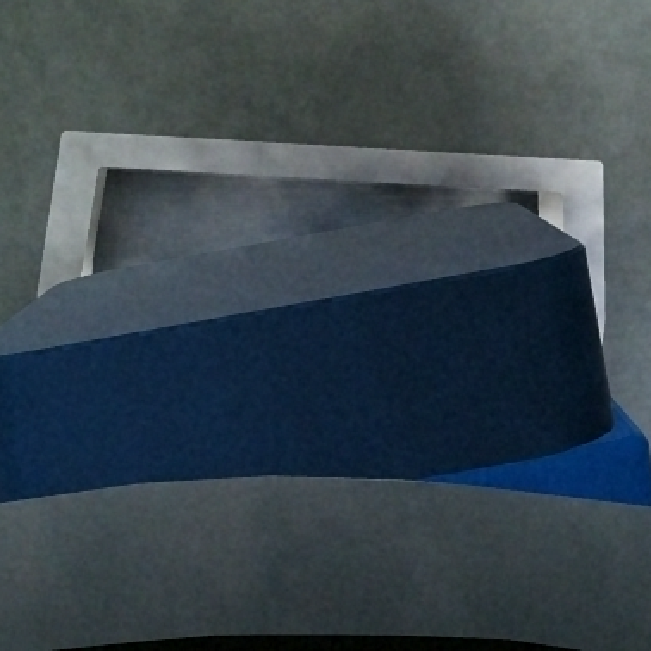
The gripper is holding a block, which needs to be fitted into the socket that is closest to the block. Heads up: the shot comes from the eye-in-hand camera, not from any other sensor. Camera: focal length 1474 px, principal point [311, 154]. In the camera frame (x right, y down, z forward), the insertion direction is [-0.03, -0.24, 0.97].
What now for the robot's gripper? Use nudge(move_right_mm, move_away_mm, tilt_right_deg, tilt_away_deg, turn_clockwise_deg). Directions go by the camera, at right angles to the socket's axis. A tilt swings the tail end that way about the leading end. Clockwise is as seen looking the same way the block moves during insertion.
nudge(-0.1, -4.6, 1, 11, 14)
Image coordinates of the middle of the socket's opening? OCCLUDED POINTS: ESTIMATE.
[318, 382]
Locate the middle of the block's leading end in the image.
[324, 444]
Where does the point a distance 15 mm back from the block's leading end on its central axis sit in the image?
[324, 474]
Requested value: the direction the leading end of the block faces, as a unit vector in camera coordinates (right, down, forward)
[0.01, -0.05, 1.00]
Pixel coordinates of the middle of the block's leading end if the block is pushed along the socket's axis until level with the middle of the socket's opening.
[321, 412]
